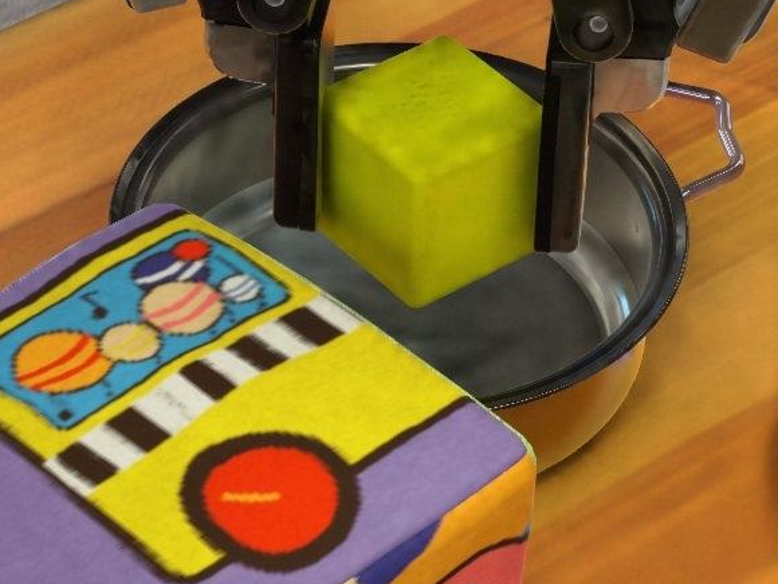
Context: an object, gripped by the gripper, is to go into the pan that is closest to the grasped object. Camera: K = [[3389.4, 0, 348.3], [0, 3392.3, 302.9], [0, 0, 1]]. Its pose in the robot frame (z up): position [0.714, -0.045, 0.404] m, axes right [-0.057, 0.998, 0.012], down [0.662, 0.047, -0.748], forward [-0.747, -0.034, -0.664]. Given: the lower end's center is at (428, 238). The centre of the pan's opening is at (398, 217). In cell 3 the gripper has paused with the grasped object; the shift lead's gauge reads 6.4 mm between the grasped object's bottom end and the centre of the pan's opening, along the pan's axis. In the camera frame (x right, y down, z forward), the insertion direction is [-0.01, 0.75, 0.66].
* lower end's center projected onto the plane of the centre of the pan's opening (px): (427, 267)
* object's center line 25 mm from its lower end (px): (432, 120)
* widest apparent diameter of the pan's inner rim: 559 px
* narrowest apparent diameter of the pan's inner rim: 360 px
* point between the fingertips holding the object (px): (427, 222)
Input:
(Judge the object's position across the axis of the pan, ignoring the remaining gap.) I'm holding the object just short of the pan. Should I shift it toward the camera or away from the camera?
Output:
I should shift it away from the camera.
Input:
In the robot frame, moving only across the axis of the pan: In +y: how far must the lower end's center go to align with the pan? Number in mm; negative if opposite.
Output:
-5.4
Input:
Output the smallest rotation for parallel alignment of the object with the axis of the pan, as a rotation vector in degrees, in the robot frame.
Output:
[0, 1, 0]
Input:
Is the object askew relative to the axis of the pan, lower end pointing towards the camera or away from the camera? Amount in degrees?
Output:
towards, 1.2°
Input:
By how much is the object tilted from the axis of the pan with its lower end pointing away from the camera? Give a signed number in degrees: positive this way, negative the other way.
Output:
-1.2
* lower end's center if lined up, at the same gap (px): (399, 189)
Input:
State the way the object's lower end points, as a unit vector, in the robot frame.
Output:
[0.02, 0.00, -1.00]
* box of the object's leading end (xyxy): [308, 164, 548, 316]
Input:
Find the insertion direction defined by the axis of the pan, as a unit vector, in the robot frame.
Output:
[0.00, 0.00, -1.00]
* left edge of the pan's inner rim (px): (119, 208)
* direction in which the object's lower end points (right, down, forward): [-0.01, 0.76, 0.65]
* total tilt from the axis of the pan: 1.2°
